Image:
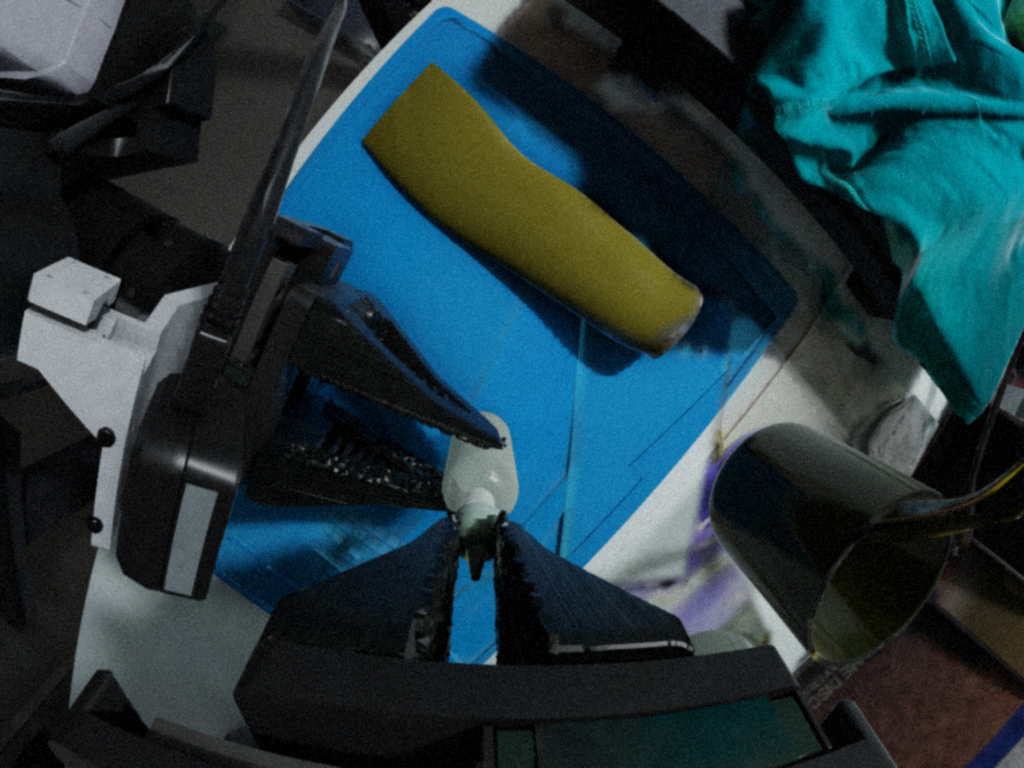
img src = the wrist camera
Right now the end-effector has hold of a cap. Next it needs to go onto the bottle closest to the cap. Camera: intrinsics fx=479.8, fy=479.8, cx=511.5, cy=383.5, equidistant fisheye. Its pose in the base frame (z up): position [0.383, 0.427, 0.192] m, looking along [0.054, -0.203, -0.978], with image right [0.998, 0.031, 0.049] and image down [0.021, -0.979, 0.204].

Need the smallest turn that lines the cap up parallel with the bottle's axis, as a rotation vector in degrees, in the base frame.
[-12, 0, 0]
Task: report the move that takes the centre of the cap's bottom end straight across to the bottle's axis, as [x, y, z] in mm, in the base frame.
[-0.2, 0.0, 0.0]
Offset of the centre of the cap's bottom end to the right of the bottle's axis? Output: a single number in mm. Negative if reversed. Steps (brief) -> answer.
Leading end at x=478, y=520, bottle at x=477, y=515
Gap along the axis ≈ 3.2 mm
Pushed straight on, it lands at x=478, y=515
Its miss has a component of 0.7 px right
Scale that way ≈ 3.25 px/mm
Offset = 0.7 / 3.25 = 0.2 mm
So: 0.2
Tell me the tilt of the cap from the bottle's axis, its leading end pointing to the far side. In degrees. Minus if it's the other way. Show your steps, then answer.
If it were straight, the cap would be seen about 28° from end-on
It's seen about 41° from end-on
Its tail end leans 41 - 28 = 13° to the far side, so its leading end points to the near side
So: -13
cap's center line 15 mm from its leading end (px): x=476, y=555
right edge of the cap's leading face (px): x=502, y=521
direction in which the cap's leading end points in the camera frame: [-0.03, -0.41, 0.91]
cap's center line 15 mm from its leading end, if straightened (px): x=477, y=546
